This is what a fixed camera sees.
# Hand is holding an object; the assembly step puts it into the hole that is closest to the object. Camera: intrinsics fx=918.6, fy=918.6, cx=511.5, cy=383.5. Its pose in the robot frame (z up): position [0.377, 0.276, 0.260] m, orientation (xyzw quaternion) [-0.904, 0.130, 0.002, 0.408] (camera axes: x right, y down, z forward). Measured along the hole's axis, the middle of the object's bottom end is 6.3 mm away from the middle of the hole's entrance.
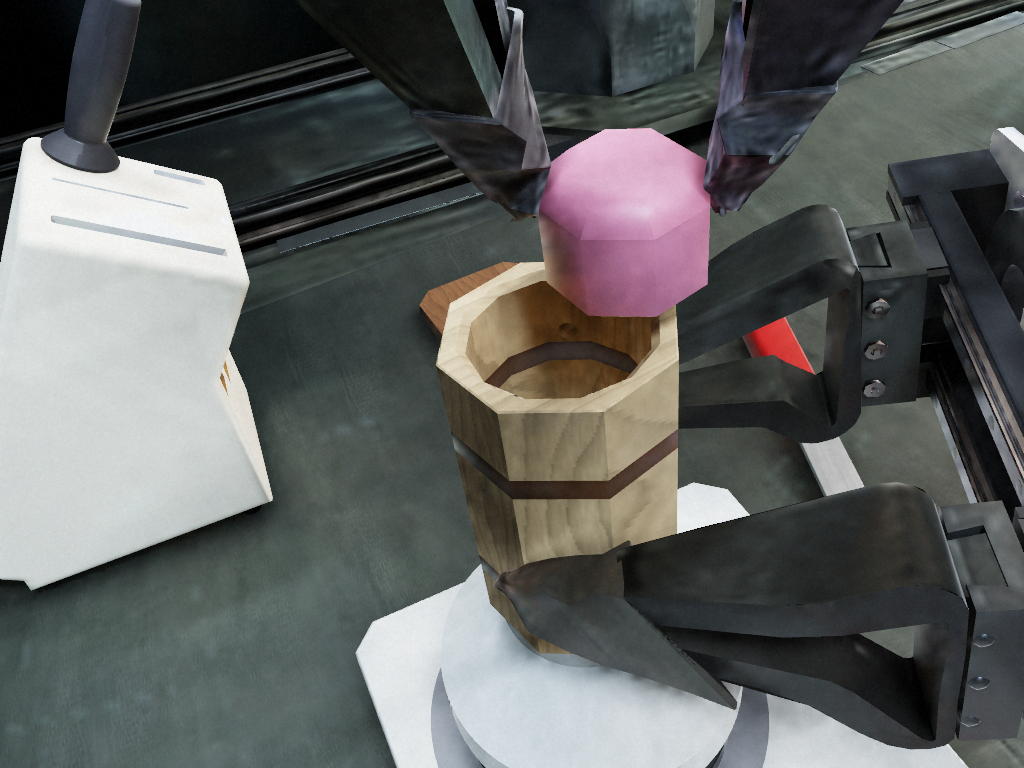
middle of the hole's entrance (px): [557, 330]
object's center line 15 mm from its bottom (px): [625, 212]
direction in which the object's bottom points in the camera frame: [0.13, 0.66, 0.74]
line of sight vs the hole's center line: 51 degrees
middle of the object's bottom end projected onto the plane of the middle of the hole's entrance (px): [630, 309]
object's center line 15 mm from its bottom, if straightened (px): [627, 207]
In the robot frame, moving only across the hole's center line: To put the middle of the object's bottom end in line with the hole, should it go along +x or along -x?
-x
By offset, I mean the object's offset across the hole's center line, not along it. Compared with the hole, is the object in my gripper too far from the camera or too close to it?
It's too far from the camera.
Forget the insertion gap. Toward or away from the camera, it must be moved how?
Toward the camera
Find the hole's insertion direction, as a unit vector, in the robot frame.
[0.00, 0.00, -1.00]
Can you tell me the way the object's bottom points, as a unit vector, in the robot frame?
[0.05, 0.09, -0.99]
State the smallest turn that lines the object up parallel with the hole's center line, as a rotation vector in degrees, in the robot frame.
[-5, 3, 0]
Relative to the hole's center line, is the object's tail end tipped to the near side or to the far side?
near side
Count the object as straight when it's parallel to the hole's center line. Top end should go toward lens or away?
away
